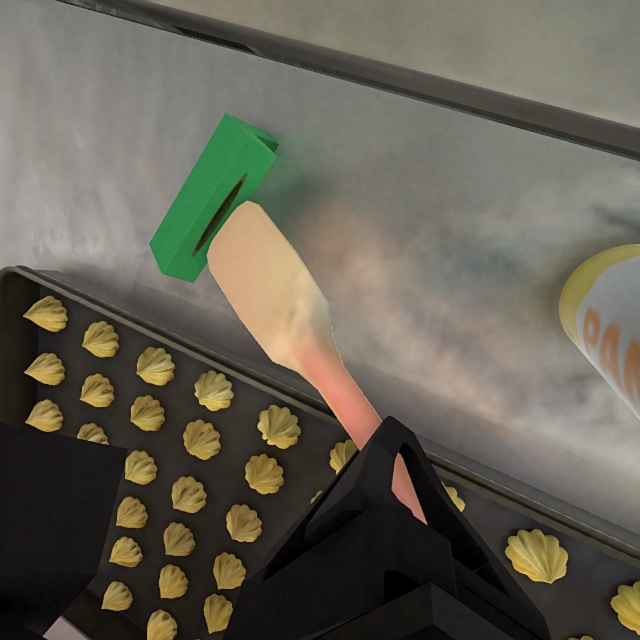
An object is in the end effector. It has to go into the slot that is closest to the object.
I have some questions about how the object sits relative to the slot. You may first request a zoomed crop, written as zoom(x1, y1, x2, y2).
zoom(100, 150, 450, 500)
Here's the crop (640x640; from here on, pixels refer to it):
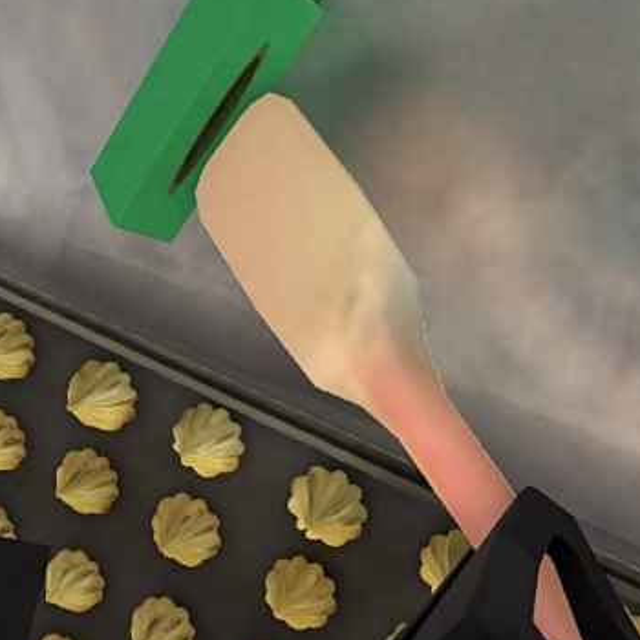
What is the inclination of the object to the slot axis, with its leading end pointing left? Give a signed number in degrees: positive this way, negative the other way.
1
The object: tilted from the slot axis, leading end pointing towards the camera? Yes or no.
Yes
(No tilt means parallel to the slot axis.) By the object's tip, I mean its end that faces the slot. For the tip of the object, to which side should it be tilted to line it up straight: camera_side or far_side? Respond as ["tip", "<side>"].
["tip", "far_side"]
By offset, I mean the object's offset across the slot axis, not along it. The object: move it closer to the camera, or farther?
Closer
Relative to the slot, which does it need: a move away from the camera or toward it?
toward
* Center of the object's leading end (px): (226, 137)
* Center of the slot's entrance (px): (216, 122)
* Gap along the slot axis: 3.9 mm
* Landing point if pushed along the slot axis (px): (222, 131)
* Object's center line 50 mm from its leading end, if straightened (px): (289, 231)
